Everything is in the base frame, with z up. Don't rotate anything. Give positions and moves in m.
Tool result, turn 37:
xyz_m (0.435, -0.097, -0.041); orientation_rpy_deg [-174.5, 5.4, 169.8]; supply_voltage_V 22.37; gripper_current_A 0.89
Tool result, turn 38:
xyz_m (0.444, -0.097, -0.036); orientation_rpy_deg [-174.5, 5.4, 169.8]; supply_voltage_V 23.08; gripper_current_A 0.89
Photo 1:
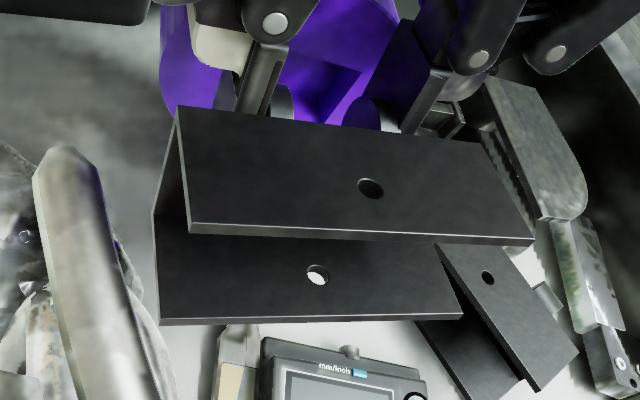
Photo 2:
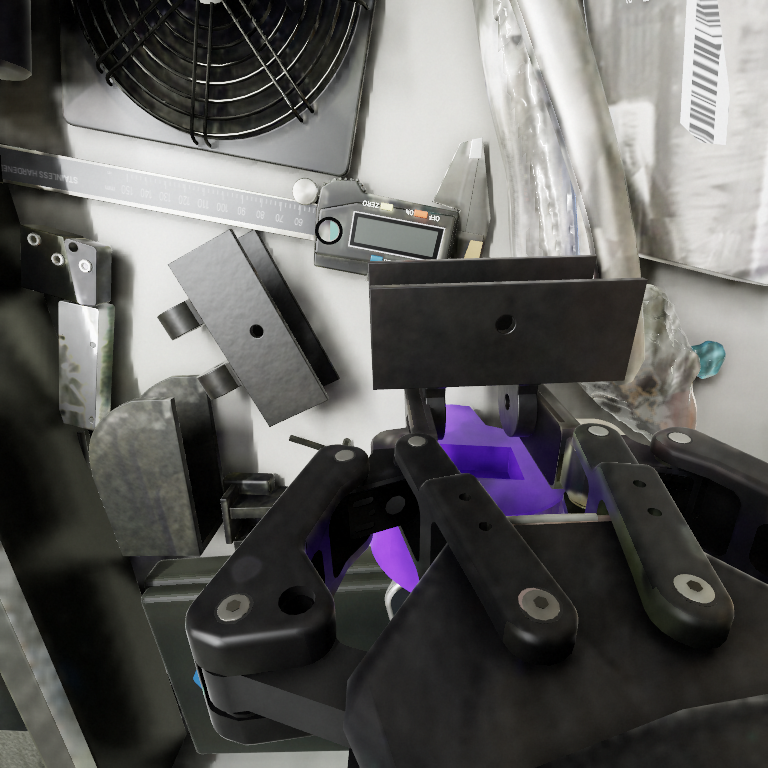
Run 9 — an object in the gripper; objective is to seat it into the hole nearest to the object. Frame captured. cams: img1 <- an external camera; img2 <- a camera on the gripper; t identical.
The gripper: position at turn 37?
(0.435, -0.097, -0.041)

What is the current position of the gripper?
(0.444, -0.097, -0.036)

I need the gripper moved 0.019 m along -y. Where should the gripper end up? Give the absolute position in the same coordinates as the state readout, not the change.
(0.444, -0.116, -0.036)
